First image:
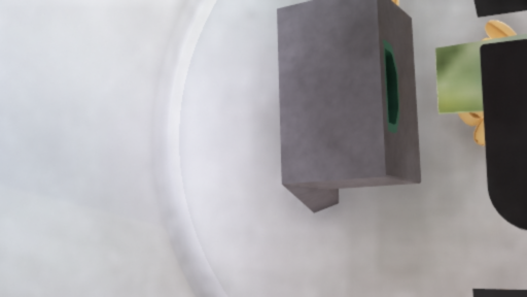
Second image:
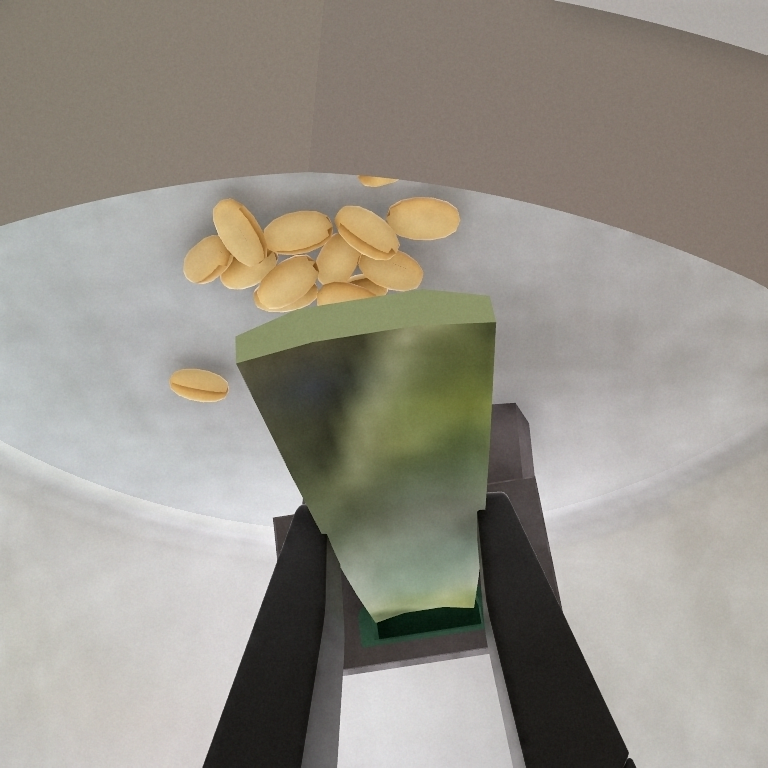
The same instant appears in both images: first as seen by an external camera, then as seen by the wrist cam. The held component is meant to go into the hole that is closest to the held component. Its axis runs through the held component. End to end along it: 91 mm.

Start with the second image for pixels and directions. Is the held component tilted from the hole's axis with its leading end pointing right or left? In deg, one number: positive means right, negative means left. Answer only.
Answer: +0.7

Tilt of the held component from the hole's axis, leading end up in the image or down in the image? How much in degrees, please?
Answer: down, 11.0 degrees

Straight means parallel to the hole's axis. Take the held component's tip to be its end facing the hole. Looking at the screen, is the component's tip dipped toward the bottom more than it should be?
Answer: Yes

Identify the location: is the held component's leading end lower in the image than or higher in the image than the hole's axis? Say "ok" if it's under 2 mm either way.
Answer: ok
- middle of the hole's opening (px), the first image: (392, 88)
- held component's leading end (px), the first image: (435, 82)
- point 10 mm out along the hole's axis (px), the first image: (427, 82)
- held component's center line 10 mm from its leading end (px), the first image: (475, 78)
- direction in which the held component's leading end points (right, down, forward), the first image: [-0.94, 0.06, 0.35]
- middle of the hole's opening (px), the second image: (425, 608)
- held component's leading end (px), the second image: (422, 602)
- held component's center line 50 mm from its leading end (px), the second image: (400, 490)
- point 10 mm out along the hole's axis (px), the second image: (422, 603)
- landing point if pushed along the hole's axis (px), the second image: (425, 608)
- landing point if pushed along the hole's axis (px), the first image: (392, 88)
